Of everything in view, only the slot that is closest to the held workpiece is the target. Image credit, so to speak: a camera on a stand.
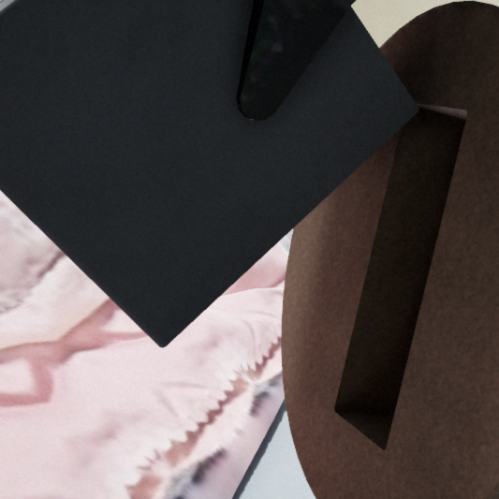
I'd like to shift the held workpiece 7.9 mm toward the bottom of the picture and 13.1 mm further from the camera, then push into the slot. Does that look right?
No. That move goes the wrong way. Tilt the held workpiece's rear end 37° toward the bottom of the picture and 5° further from the camera, pivoting on its leading end. Move the held workpiece 7.9 mm toward the bottom of the picture and 13.1 mm nearer to the camera. Then slide it straight in.
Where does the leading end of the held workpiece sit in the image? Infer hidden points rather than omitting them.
(276, 214)
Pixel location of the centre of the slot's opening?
(396, 270)
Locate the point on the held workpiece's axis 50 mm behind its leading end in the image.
(132, 40)
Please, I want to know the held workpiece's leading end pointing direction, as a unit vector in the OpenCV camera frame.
[0.50, 0.70, 0.51]
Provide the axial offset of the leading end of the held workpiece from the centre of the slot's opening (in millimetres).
27.4 mm
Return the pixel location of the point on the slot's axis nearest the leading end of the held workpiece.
(292, 252)
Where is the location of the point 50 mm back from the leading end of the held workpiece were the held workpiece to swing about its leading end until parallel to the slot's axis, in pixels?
(52, 170)
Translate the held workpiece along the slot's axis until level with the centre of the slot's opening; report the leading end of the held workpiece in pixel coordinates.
(376, 234)
